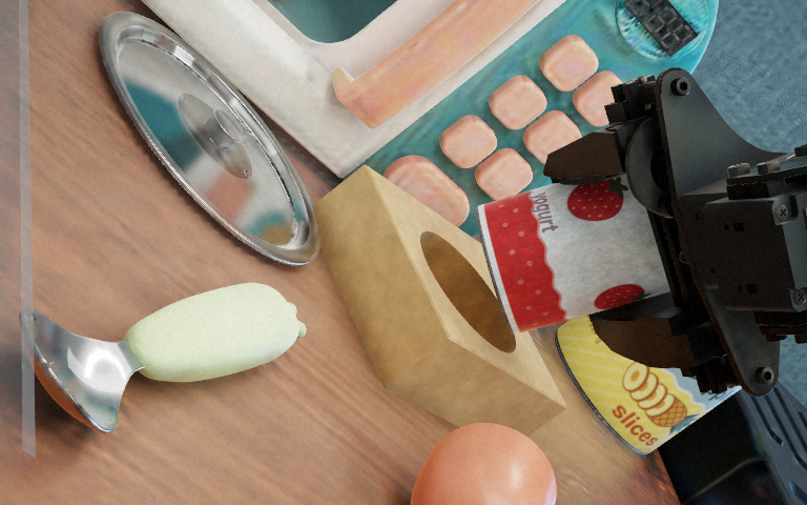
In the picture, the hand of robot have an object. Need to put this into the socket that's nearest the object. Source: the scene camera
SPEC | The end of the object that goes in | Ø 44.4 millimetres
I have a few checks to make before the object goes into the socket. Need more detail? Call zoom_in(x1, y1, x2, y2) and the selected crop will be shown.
zoom_in(290, 70, 670, 450)
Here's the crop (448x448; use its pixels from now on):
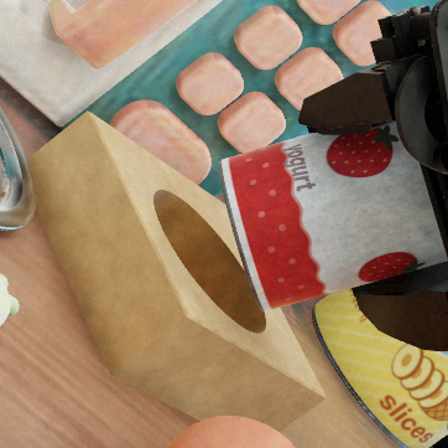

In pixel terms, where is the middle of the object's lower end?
(240, 236)

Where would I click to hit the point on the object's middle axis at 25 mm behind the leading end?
(326, 211)

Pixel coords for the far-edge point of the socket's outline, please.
(228, 247)

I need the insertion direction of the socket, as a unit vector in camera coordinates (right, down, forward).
[-0.76, 0.59, 0.28]

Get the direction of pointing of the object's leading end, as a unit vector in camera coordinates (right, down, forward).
[-0.95, 0.27, 0.12]

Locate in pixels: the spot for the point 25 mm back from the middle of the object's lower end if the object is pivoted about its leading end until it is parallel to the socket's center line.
(309, 183)

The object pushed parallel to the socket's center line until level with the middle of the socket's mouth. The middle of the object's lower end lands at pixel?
(208, 260)

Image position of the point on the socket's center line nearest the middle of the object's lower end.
(241, 237)

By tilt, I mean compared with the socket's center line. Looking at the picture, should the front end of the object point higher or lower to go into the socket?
lower

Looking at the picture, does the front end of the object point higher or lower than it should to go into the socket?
higher

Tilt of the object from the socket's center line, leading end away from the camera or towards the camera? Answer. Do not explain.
towards

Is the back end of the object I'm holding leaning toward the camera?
No.
